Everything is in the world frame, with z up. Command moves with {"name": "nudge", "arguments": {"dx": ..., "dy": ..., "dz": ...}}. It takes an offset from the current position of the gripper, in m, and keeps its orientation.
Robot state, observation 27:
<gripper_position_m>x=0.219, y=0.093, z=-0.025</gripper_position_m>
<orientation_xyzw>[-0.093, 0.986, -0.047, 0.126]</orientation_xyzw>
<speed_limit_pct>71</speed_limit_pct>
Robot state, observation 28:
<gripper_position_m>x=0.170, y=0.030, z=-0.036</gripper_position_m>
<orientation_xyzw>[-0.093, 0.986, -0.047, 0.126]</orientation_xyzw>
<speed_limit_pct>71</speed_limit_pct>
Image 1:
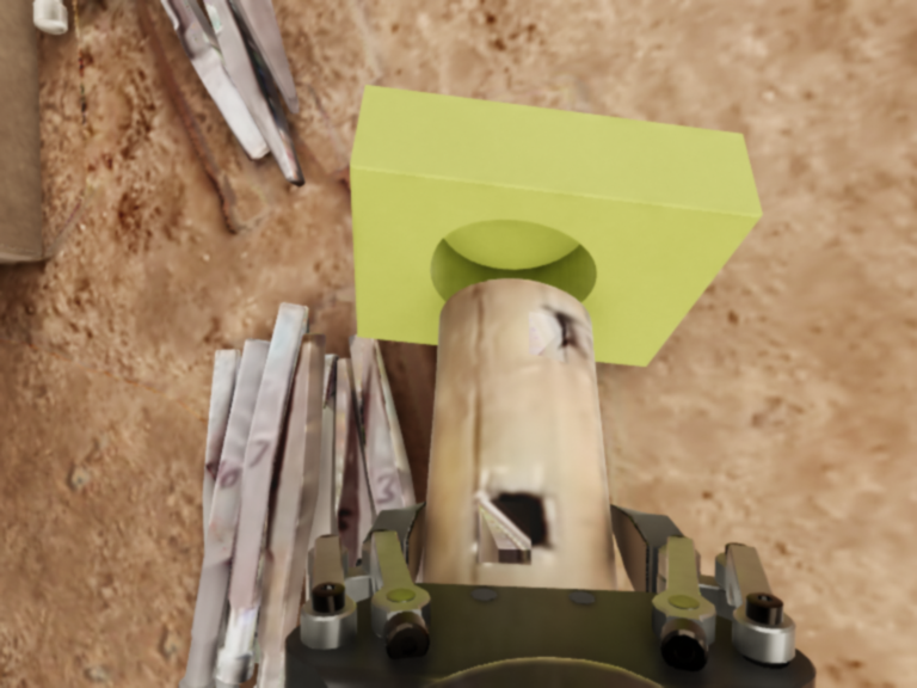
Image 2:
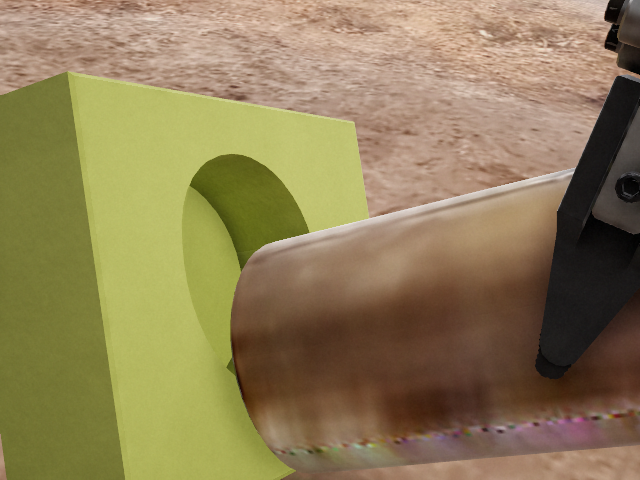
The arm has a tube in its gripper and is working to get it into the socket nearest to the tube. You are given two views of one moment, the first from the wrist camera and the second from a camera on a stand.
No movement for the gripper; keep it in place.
{"name": "nudge", "arguments": {"dx": 0.000, "dy": 0.000, "dz": 0.000}}
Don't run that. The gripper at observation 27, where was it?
x=0.219, y=0.093, z=-0.025
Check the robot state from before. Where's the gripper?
x=0.170, y=0.030, z=-0.036
